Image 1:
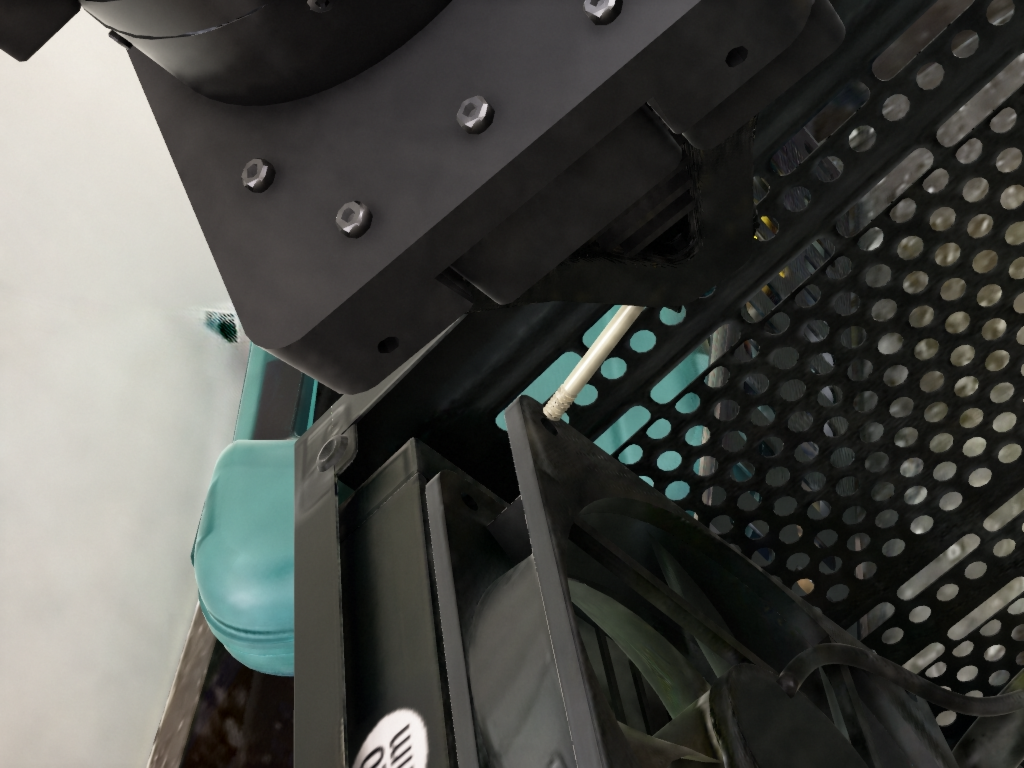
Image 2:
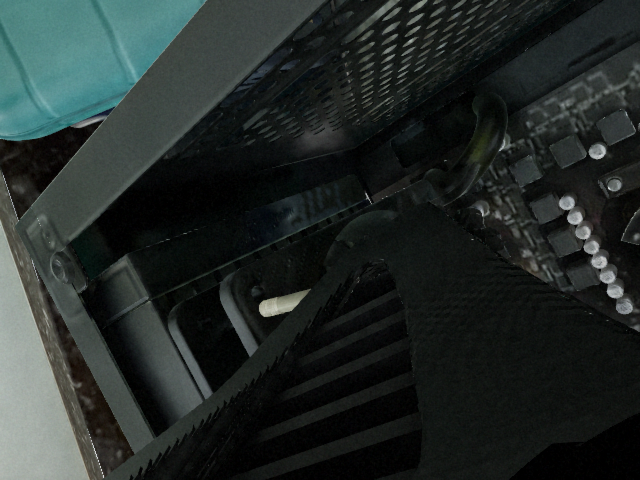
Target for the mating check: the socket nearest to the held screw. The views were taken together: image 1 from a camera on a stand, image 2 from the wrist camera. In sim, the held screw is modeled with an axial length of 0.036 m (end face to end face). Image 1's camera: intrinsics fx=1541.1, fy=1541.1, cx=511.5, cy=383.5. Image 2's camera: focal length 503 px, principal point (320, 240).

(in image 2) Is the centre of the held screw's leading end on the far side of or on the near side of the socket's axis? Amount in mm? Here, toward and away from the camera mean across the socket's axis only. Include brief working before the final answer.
Image 2: leading end at (264, 308), socket at (259, 295)
Image 1: leading end at (549, 415), socket at (549, 426)
Let g be the gap along the axis, d the offset away from image 2's camera, and s the offset downward in image 2
s ≈ 3.1 mm
In image 2 it looks -0.2 mm out along the axis: 0.71 g + 0.7 d - 0.01 s = -0.2
In image 1 it looks -1.3 mm across the axis (down is positive): 0.89 d + 0.45 s = -1.3
Solving: g = 2.7 mm, d = -3.0 mm
Final answer: 3.0 mm to the near side
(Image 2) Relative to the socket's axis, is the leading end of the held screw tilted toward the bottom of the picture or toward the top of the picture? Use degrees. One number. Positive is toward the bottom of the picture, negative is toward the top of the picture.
-6
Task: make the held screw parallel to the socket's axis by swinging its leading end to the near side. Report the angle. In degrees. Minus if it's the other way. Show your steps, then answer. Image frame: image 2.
Leading end at (264, 308)
10 mm back along its center line: (292, 302)
If it were straight, that would be at (297, 292)
The difference has a component of 7.6 px to the near side
At about 3.39 px/mm, that's 7.6 / 3.39 = 2.2 mm
Its rear end leans asin(2.2 / 10) = 13° that way, so its leading end points to the far side
Final answer: +13
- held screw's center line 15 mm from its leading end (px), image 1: (597, 354)
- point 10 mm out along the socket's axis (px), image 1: (589, 389)
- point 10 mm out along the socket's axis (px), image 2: (290, 279)
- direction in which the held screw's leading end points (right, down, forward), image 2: [-0.61, 0.23, 0.75]
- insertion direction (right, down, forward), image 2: [-0.71, 0.40, 0.58]
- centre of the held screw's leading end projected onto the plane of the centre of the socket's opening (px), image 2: (256, 313)
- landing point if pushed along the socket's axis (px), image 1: (538, 426)
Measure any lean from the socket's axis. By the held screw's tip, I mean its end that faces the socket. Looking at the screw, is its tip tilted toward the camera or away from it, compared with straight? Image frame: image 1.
away
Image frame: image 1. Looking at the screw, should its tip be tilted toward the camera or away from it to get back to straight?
toward
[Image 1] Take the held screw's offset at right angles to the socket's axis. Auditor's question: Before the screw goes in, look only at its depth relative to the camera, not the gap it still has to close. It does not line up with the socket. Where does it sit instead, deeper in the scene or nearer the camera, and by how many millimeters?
Nearer the camera, 4.2 mm
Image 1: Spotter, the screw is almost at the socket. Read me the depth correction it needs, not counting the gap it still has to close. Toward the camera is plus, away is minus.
-4.2 mm
